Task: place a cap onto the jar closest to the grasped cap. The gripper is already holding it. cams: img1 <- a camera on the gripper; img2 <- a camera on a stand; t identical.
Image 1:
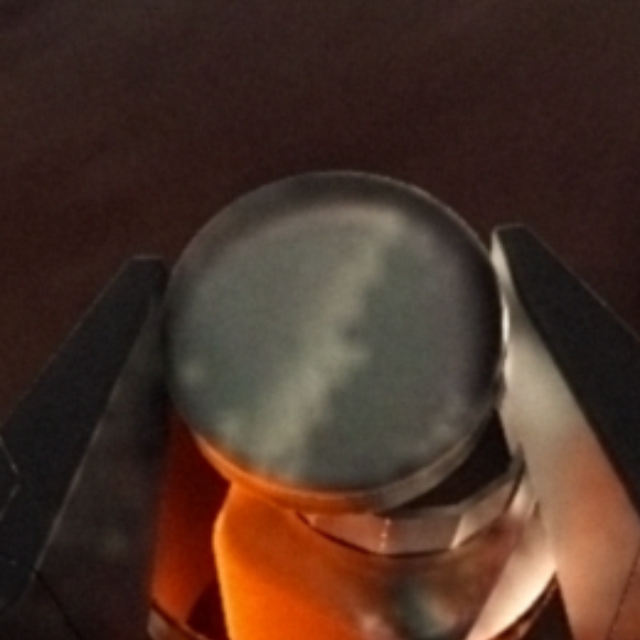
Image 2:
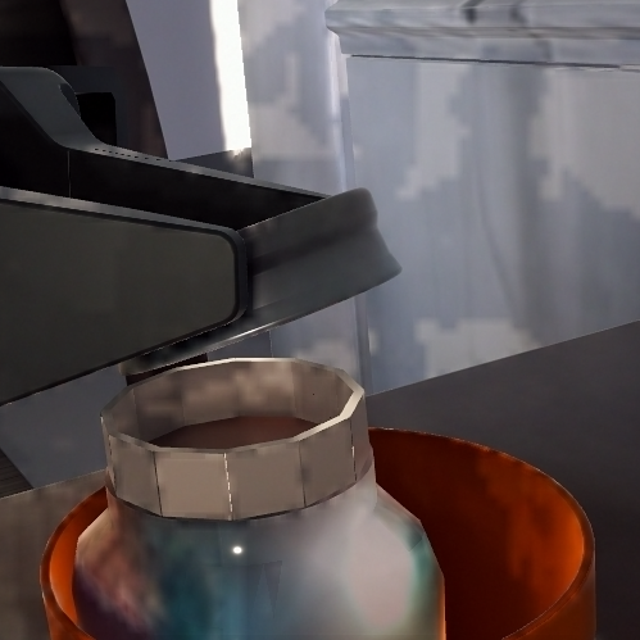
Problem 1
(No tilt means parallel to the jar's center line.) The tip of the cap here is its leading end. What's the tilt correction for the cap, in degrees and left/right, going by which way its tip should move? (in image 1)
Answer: 4° left
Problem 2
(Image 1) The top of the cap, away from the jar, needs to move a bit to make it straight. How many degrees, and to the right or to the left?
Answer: 4° to the right
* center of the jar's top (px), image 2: (230, 400)
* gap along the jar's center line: 8.1 mm
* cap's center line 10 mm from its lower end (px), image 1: (333, 327)
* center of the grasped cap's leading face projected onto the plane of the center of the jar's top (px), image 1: (333, 395)
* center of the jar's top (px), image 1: (403, 407)
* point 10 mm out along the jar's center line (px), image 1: (412, 360)
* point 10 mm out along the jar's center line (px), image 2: (221, 331)
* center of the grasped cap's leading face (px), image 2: (260, 323)
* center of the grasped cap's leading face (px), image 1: (337, 357)
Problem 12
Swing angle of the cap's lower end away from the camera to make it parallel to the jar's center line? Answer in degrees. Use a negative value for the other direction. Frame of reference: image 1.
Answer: -20
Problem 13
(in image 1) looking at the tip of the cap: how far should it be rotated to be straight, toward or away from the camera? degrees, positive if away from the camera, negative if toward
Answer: -20°
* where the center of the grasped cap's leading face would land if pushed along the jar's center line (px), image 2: (266, 377)
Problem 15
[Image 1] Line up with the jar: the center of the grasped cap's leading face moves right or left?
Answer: right
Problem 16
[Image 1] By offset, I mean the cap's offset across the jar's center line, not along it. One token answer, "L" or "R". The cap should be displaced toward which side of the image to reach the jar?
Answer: R
